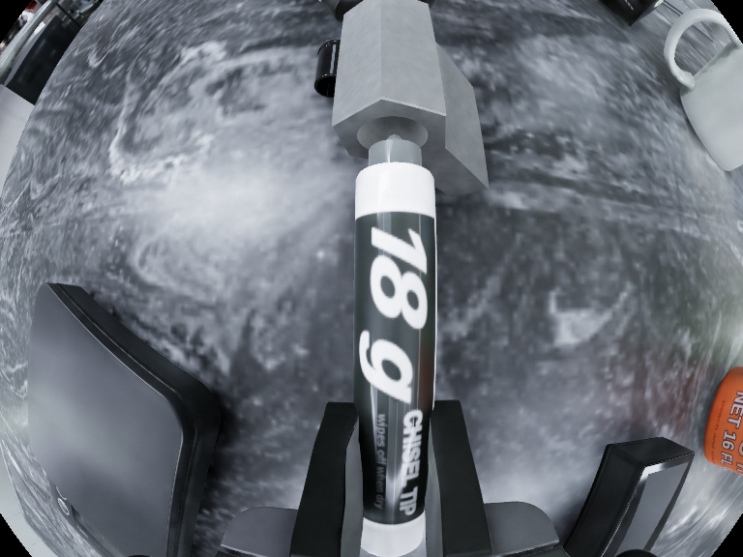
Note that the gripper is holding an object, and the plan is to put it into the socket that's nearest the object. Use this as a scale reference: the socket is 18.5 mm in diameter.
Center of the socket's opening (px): (392, 137)
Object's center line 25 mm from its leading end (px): (395, 236)
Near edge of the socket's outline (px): (392, 116)
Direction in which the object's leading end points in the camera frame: [0.01, -1.00, 0.06]
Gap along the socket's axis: 3.9 mm
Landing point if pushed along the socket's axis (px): (394, 123)
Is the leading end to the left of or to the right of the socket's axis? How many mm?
Right, 0.5 mm
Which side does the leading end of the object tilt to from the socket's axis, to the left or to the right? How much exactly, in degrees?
0 degrees
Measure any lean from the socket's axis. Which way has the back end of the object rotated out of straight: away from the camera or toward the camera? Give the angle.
Away from the camera, 3°
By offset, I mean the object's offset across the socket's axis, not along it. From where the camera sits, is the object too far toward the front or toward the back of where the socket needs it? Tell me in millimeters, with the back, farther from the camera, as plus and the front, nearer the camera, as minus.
-6.4 mm
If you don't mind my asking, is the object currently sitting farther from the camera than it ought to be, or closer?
closer
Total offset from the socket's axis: 6.4 mm
